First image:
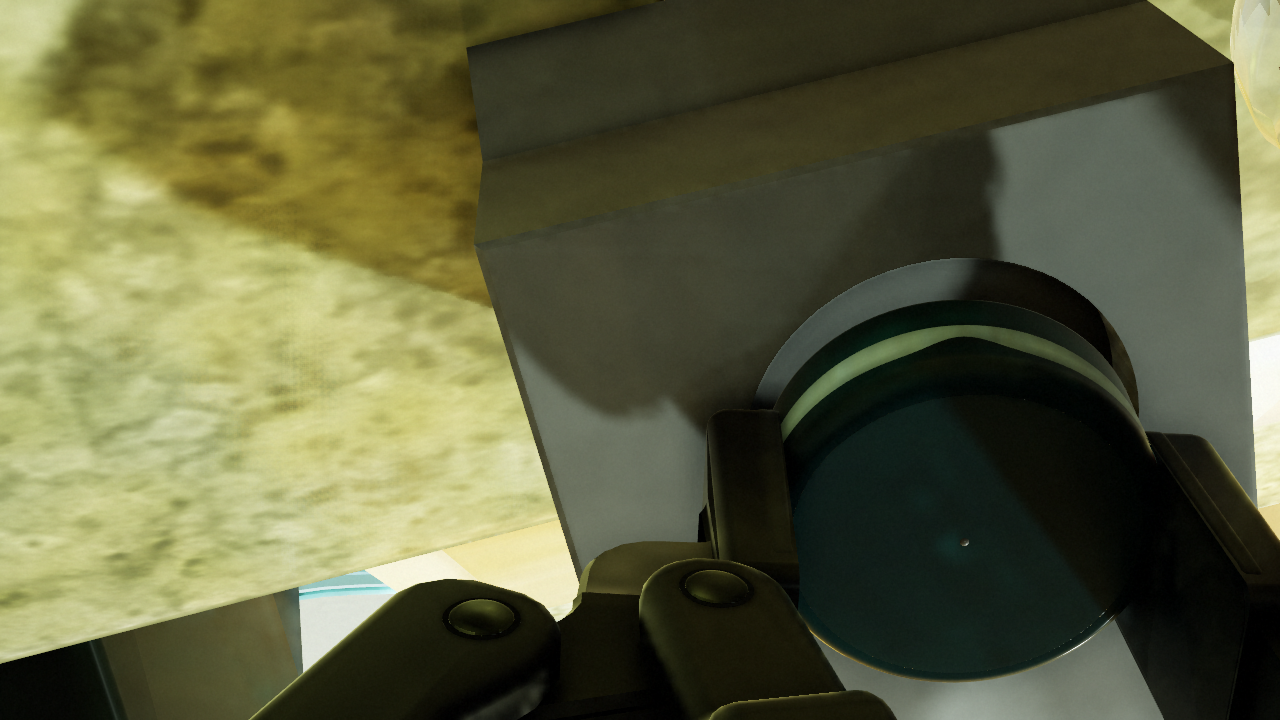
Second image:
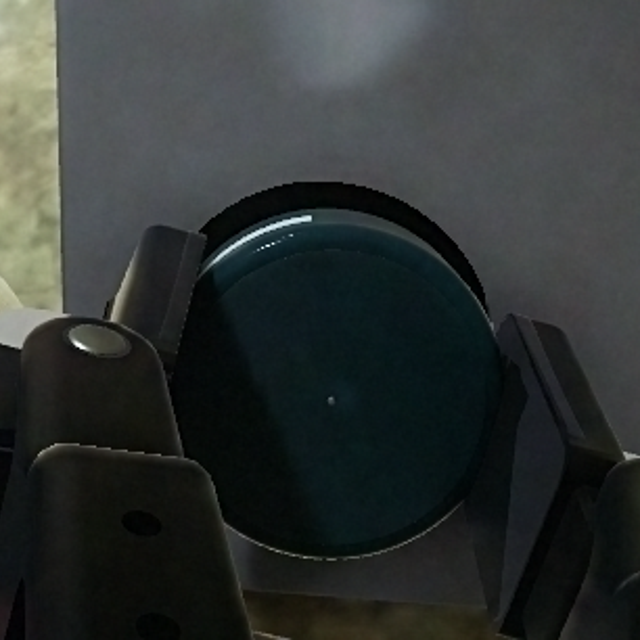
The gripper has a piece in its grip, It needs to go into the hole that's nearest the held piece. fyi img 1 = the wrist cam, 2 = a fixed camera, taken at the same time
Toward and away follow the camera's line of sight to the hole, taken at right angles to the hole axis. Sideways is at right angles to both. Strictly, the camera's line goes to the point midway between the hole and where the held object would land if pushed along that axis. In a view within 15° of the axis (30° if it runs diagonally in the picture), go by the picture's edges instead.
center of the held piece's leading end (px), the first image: (946, 460)
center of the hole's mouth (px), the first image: (941, 440)
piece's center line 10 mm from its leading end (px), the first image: (958, 515)
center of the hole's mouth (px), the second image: (321, 348)
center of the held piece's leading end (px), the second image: (323, 365)
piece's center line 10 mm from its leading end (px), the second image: (328, 388)
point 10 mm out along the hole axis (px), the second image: (316, 372)
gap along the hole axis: 5.1 mm
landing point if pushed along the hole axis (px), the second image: (325, 353)
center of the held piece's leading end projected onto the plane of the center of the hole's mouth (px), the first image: (935, 436)
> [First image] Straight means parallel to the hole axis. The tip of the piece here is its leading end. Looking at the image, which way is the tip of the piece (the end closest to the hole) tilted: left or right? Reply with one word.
right
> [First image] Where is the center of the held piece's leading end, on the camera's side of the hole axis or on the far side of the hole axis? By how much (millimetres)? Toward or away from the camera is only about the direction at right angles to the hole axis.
camera's side, 0.7 mm
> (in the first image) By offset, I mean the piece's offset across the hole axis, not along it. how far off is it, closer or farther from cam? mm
closer, 0.7 mm
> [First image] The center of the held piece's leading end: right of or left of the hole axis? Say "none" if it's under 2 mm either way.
none
